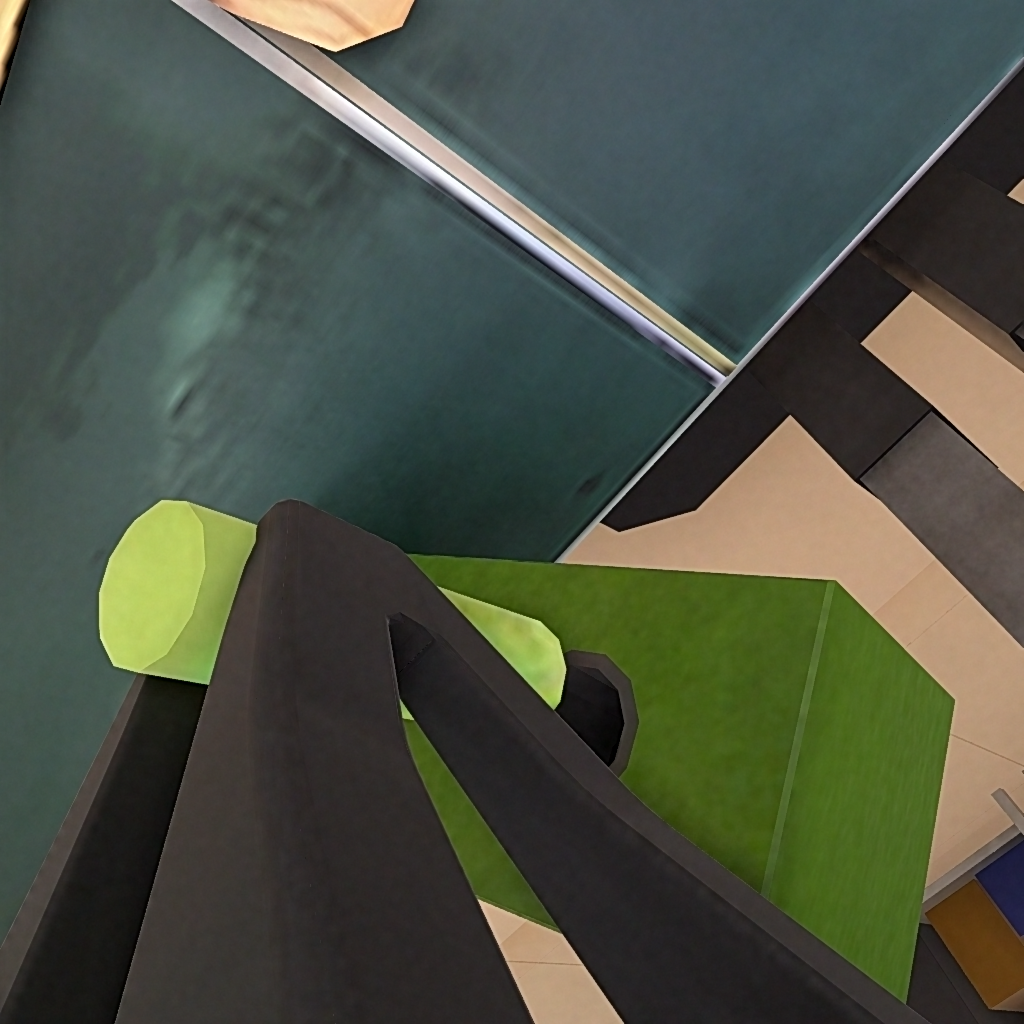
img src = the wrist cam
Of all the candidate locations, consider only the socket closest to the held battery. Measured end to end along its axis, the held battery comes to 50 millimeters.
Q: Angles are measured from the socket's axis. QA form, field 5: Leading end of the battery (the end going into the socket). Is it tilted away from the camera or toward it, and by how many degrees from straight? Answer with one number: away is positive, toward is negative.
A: 6°

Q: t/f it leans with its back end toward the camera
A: true

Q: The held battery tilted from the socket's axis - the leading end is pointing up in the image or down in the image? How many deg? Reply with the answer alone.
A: Up, 8°

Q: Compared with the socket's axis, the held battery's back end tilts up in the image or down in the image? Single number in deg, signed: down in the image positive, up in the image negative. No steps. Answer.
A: 8

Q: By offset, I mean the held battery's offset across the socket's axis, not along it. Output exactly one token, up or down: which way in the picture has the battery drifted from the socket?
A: up

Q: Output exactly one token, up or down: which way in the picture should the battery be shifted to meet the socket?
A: down

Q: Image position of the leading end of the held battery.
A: (521, 677)

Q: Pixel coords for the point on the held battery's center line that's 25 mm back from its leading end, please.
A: (369, 639)

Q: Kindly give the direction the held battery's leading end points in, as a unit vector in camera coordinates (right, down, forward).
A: [0.60, 0.28, 0.75]

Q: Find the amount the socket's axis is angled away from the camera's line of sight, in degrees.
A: 39°

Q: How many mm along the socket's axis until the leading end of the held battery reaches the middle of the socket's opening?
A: 11.1 mm

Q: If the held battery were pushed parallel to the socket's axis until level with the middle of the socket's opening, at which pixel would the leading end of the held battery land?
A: (575, 705)

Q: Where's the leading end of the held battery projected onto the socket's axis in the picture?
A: (511, 703)
